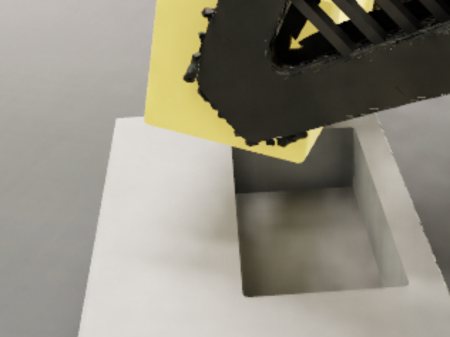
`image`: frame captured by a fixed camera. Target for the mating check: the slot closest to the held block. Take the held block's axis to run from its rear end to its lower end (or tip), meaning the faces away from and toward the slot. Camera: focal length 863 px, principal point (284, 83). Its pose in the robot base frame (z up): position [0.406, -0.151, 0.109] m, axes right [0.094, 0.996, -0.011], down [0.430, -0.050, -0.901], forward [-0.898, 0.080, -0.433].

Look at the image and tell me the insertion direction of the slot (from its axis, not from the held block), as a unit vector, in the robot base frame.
[0.00, 0.00, -1.00]

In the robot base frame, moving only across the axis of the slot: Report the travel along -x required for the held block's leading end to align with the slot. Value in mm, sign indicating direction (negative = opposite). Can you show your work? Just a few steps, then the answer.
Move right ≈ 7.8 mm, along [0.09, 1.00, 0.00]
Move to the far side ≈ -4.6 mm, along [-1.00, 0.09, 0.00]
x: 7.8 × 0.09 + -4.6 × -1.0 = 5.3 mm
Answer: -5.3

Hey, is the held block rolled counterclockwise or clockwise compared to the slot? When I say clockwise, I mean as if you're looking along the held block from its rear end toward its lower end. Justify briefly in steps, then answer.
Across its lower end, its midline runs from (199, 71) to (337, 104)
Matched to the slot, that would run from (194, 79) to (338, 95)
So it's rolled about 20° clockwise
Answer: clockwise

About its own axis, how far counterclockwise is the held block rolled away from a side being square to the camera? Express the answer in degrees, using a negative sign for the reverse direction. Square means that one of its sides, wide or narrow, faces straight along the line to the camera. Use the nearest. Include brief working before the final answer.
Across its lower end, its midline runs from (199, 71) to (337, 104)
Square to the camera, that would run from (195, 76) to (339, 99)
So it's rolled about 12° clockwise
Answer: -12

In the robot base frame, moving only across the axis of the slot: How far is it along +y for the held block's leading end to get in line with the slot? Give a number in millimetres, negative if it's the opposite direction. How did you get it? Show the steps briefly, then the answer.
Move right ≈ 7.8 mm, along [0.09, 1.00, 0.00]
Move to the far side ≈ -4.6 mm, along [-1.00, 0.09, 0.00]
y: 7.8 × 1.0 + -4.6 × 0.09 = 7.4 mm
Answer: +7.4

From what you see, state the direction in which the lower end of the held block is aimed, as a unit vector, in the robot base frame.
[0.06, -0.17, -0.98]

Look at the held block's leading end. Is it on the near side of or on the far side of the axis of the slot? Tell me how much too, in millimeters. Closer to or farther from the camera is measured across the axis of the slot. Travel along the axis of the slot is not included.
far side, 4.6 mm

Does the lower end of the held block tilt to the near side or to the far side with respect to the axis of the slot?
near side

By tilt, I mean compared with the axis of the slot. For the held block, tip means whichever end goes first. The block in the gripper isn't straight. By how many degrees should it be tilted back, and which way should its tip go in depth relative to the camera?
4°, tip away from the camera

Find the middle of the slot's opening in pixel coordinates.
(307, 199)

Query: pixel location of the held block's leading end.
(267, 87)

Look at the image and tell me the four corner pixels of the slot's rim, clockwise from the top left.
(230, 133), (354, 126), (410, 286), (242, 297)

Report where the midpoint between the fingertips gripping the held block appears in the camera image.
(268, 57)

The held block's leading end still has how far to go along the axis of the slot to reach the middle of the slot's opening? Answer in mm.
23.2 mm

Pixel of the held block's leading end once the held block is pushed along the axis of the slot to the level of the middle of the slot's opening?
(269, 187)

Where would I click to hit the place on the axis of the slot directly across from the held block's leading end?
(307, 97)

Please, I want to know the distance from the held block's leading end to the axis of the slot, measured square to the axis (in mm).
9.0 mm
